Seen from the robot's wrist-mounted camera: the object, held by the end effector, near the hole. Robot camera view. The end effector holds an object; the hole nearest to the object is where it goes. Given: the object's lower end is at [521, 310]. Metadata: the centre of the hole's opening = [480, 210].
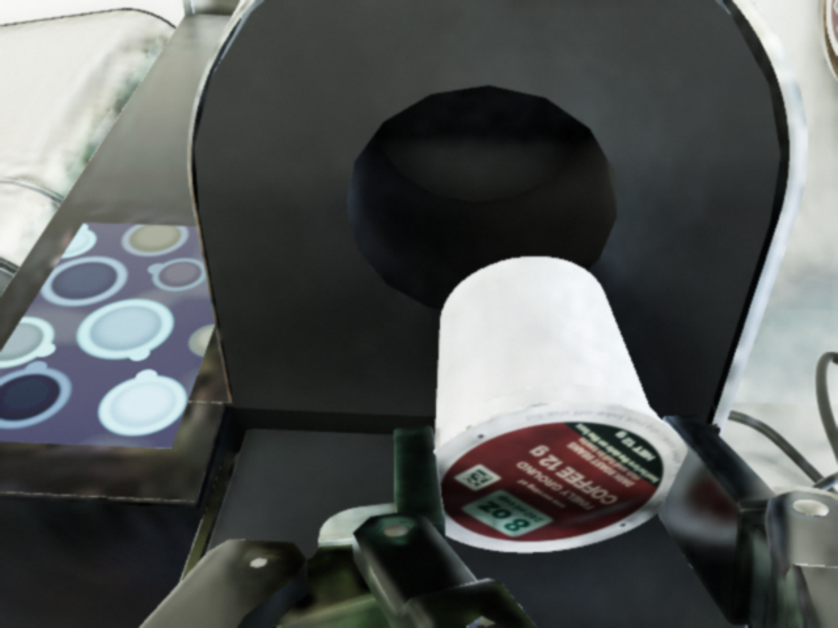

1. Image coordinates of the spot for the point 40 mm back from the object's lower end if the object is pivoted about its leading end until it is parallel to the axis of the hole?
[531, 448]
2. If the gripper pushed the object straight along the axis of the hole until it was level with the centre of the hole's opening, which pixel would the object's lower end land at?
[520, 298]
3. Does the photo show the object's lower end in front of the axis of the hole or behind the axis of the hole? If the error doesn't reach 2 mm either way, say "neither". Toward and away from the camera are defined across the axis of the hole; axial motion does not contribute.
behind
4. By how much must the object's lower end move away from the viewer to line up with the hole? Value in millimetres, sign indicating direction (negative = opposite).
-24
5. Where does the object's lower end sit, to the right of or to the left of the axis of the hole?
right
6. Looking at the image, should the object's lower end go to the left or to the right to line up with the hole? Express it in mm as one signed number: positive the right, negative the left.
-8
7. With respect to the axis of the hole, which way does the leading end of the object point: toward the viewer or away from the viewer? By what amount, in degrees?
toward, 7 deg
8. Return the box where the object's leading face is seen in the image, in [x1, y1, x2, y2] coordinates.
[441, 252, 602, 361]
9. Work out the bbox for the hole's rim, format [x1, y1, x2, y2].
[348, 86, 616, 313]
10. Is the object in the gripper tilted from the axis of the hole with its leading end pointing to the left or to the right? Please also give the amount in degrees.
left, 4 deg
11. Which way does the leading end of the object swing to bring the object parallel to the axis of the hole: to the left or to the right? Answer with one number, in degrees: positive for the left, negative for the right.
-4
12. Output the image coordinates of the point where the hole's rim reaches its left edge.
[347, 218]
